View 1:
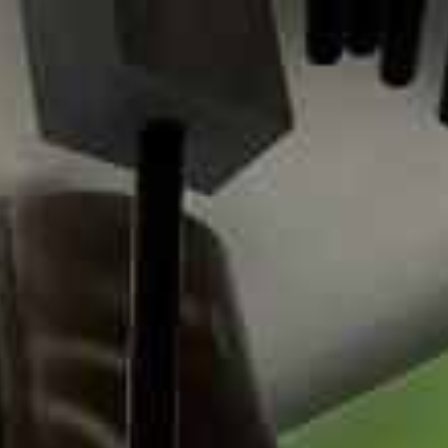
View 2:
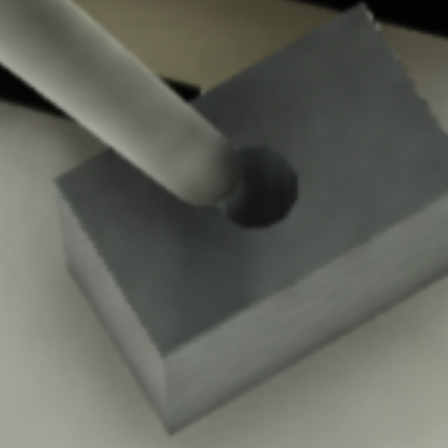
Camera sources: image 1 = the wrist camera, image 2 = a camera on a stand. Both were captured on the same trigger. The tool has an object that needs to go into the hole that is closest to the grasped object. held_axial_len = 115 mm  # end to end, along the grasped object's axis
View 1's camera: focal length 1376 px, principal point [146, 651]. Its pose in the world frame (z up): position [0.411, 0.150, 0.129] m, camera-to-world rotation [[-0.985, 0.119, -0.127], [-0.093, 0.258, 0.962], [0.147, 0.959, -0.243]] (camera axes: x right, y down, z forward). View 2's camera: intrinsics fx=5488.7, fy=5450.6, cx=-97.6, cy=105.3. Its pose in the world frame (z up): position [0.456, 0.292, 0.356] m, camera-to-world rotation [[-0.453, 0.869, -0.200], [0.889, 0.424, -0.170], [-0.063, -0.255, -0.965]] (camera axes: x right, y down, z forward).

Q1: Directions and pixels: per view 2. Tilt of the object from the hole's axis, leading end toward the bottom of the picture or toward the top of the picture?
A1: Up
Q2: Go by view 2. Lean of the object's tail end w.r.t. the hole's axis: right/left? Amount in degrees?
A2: 7° left
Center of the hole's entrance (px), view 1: [161, 134]
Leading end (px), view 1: [159, 138]
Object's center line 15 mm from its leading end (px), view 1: [156, 284]
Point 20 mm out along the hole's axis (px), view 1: [195, 331]
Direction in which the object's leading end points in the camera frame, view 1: [0.02, -0.95, 0.31]
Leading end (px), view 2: [204, 169]
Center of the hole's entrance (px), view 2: [255, 187]
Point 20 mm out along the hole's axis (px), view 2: [255, 97]
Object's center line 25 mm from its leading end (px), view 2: [142, 118]
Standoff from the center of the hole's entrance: 2.3 mm
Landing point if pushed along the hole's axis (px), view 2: [204, 179]
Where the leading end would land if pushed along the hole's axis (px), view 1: [156, 116]
